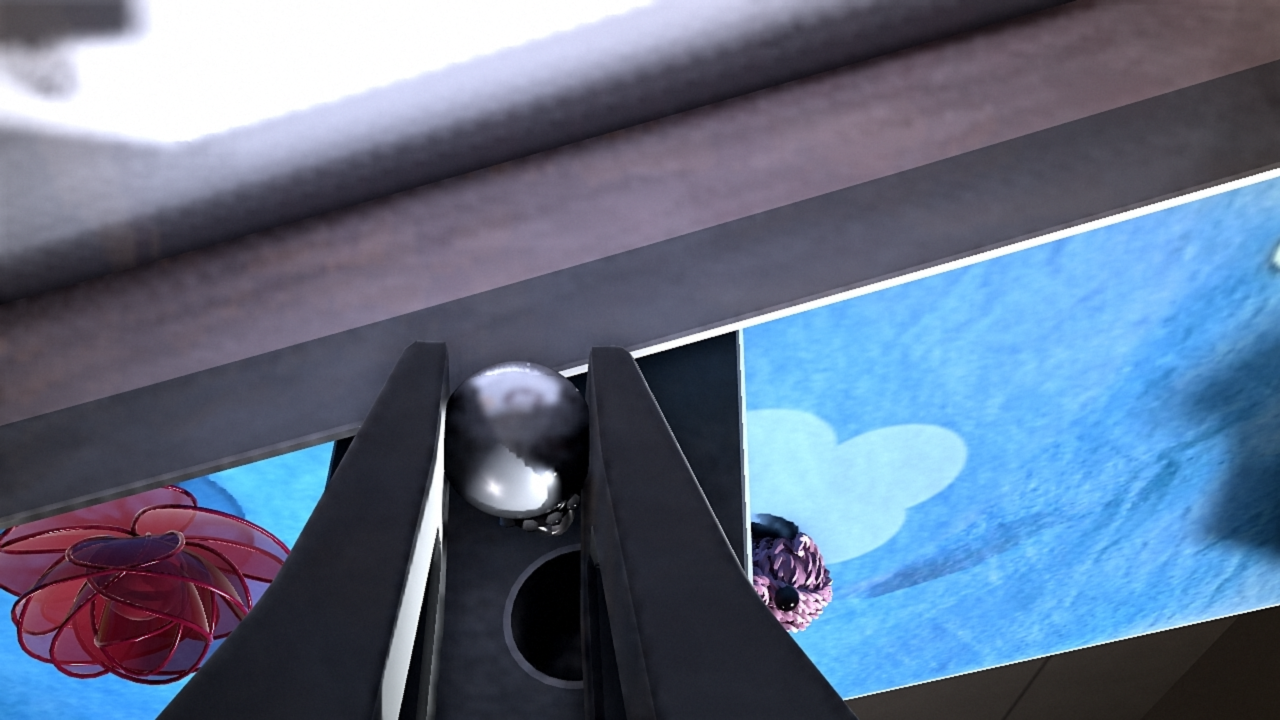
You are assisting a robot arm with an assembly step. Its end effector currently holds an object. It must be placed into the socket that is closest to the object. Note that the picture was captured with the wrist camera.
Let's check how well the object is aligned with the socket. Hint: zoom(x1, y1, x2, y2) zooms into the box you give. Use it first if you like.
zoom(290, 220, 790, 720)
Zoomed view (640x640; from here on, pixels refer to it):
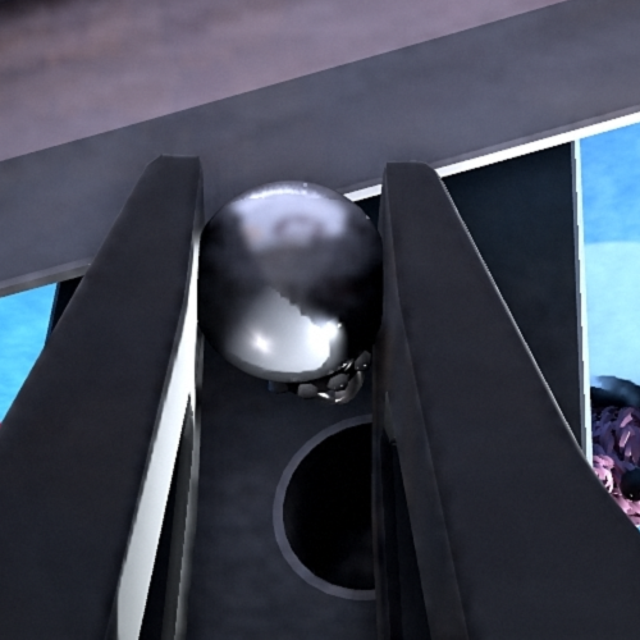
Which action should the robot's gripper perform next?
Shift the object 2.8 mm to the near side. Then slide it straight in.
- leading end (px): [338, 400]
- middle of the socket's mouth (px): [372, 503]
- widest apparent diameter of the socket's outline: 183 px
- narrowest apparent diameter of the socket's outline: 162 px
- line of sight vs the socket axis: 27 deg
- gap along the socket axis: 12.1 mm
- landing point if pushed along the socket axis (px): [364, 473]
